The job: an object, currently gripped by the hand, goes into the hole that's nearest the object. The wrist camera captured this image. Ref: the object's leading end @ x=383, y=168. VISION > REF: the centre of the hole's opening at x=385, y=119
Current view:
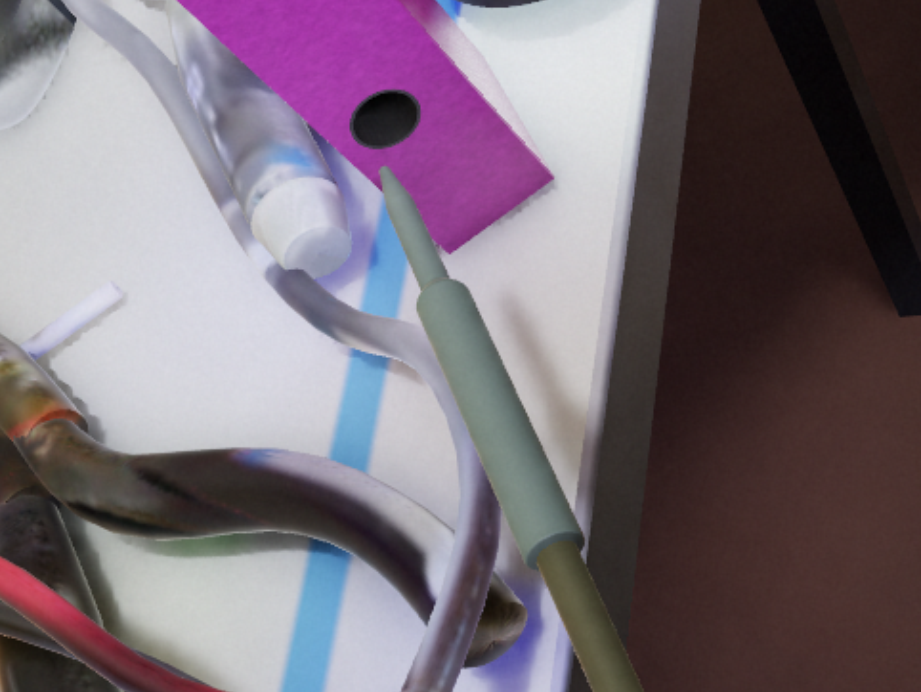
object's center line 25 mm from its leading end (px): x=438, y=289
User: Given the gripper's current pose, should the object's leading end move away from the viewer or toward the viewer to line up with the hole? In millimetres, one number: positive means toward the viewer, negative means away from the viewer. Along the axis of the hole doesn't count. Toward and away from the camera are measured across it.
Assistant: -3
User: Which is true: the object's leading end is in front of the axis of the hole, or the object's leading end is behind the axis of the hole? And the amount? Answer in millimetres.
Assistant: 3 mm in front
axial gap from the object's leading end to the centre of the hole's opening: 12 mm
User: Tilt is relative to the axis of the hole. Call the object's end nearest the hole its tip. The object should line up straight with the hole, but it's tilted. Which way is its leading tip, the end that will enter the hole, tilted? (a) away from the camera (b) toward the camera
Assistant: a
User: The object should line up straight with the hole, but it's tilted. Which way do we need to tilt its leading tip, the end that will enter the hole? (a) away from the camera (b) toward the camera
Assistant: b
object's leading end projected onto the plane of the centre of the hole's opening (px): x=357, y=115
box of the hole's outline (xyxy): [353, 92, 417, 145]
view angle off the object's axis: 43 degrees
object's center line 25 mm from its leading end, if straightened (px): x=444, y=290
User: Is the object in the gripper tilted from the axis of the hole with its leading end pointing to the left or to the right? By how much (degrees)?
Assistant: 1 degree right
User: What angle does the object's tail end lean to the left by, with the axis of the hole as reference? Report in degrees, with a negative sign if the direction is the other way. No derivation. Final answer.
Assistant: 1
